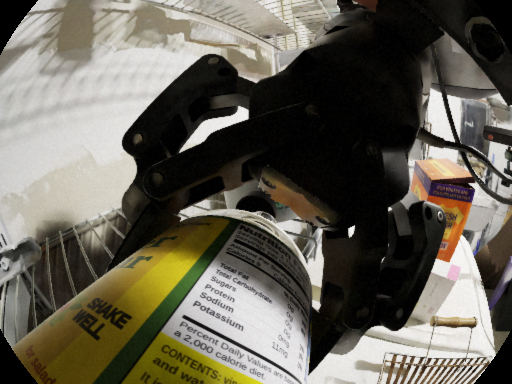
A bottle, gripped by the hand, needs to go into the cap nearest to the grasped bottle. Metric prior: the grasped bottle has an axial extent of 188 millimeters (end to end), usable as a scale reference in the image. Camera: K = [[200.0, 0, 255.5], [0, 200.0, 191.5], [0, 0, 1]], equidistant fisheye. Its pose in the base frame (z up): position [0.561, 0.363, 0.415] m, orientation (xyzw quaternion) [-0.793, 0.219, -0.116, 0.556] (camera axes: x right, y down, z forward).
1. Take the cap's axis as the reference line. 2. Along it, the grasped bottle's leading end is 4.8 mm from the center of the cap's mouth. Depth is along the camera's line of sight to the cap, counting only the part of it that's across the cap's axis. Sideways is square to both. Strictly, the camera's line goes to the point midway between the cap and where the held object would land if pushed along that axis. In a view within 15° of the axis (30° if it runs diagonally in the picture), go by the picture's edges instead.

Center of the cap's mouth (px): (254, 214)
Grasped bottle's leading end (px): (260, 227)
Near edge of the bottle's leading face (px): (269, 213)
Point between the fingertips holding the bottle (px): (183, 354)
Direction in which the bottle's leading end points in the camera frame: [0.24, -0.25, 0.94]
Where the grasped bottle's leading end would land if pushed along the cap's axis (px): (262, 223)
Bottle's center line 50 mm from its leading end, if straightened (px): (234, 275)
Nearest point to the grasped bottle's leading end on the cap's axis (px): (252, 217)
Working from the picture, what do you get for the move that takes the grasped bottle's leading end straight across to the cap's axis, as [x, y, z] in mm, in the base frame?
[-4.1, 4.1, 6.9]
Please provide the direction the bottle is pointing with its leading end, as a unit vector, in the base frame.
[0.66, 0.74, -0.12]
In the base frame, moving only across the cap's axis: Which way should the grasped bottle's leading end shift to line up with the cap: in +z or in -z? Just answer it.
+z
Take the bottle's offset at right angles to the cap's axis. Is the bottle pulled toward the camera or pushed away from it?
pushed
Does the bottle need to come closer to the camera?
Yes.
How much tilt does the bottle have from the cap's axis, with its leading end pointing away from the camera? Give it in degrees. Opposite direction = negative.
7
